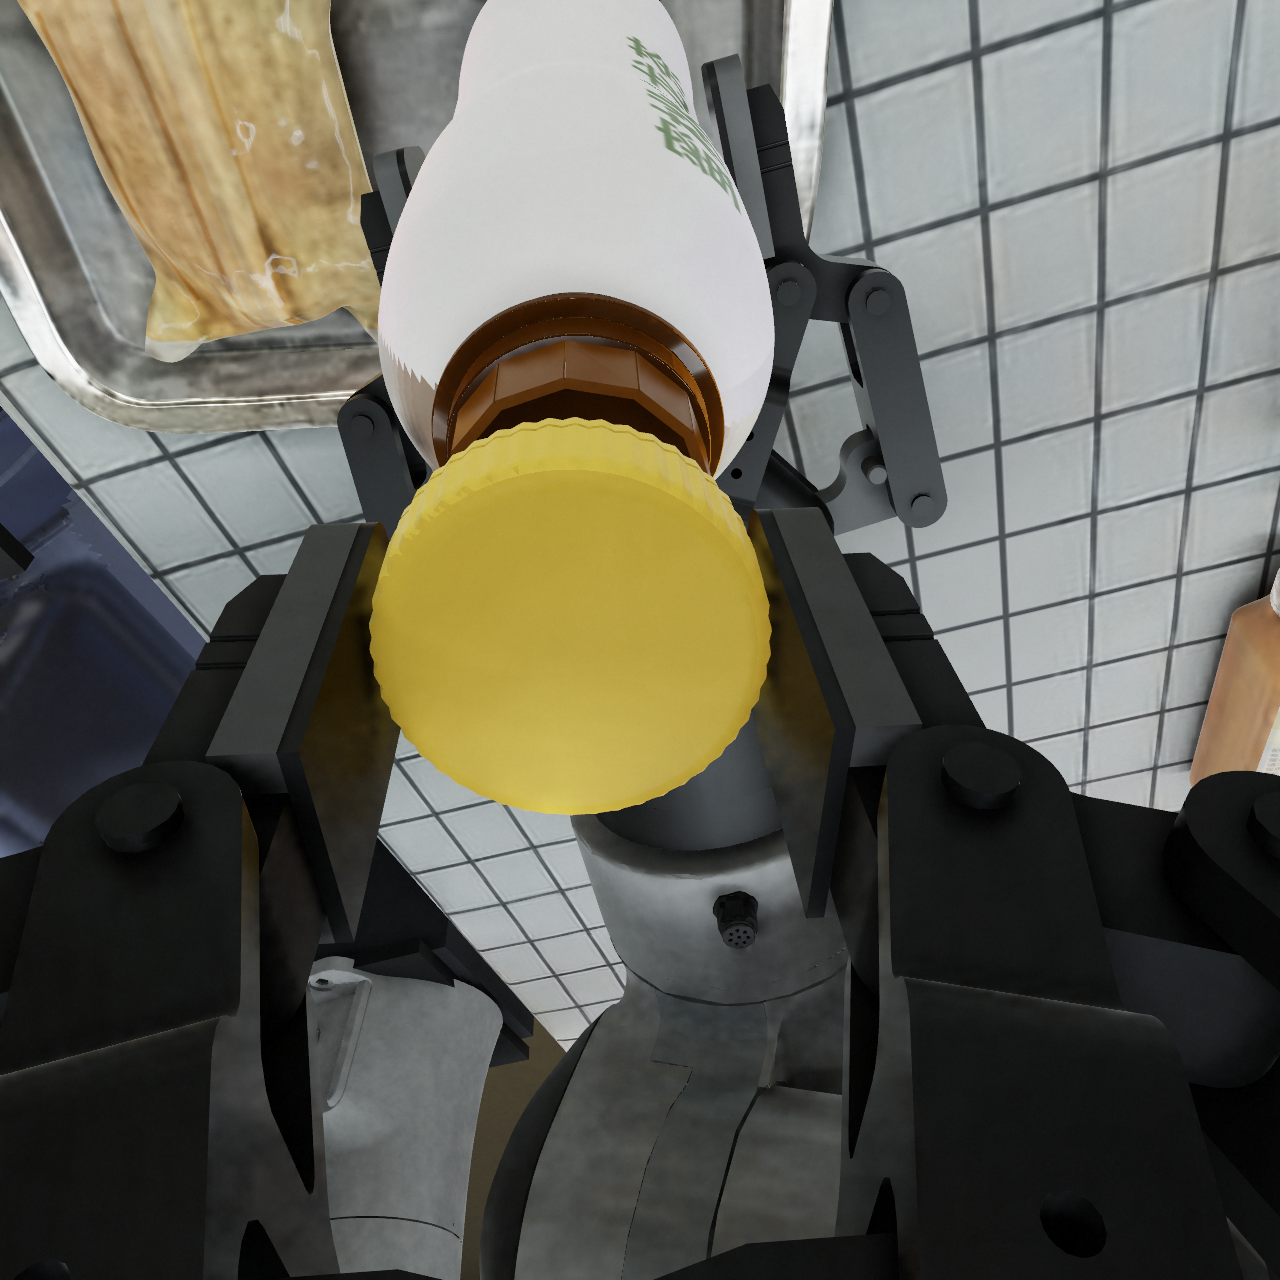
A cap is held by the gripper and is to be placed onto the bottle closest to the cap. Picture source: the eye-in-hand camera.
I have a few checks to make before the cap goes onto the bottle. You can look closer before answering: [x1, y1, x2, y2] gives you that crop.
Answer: [210, 160, 1000, 950]
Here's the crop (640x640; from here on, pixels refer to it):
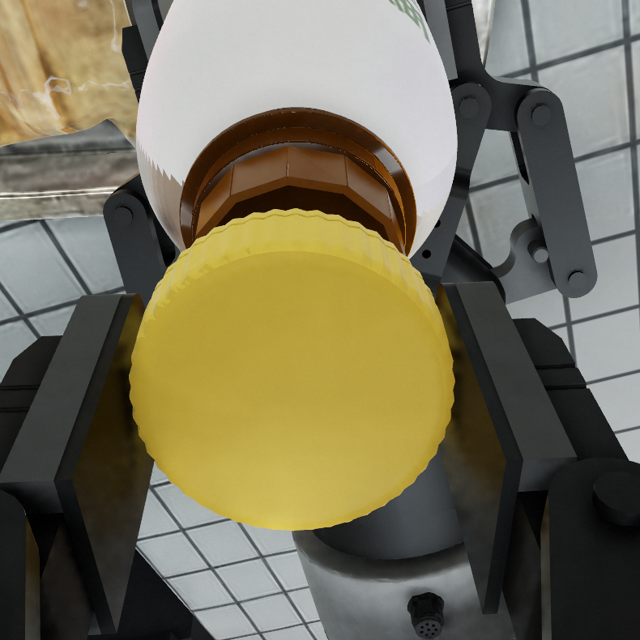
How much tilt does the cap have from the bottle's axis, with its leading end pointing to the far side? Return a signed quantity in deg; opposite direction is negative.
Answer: 16
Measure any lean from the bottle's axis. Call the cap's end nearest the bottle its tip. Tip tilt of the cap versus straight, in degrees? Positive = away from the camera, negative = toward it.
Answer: +16°
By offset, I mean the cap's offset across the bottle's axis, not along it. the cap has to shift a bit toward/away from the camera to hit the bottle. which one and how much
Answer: away, 3 mm
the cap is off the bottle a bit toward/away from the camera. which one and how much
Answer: toward, 3 mm
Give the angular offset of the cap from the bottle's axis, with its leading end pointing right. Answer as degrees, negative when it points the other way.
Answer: 0
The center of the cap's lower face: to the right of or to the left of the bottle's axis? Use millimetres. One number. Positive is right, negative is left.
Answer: -1
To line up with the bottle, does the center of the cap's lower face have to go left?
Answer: No
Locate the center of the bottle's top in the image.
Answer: [299, 276]
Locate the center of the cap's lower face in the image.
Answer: [294, 356]
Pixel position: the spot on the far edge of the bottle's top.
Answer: [299, 358]
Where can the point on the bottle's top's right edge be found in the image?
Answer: [406, 277]
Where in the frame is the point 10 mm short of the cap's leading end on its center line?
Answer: [294, 390]
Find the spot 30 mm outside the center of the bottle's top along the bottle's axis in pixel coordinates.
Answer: [300, 408]
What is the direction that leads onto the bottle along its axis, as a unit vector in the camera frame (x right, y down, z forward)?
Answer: [-0.05, -0.68, 0.73]
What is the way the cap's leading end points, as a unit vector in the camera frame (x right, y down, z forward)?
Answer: [-0.06, -0.45, 0.89]
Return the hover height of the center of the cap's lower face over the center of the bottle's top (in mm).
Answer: 23 mm
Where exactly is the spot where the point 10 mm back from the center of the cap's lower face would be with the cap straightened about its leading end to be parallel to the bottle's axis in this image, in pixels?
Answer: [294, 408]
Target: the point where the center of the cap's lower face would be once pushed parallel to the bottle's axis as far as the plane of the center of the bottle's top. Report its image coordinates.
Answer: [294, 258]
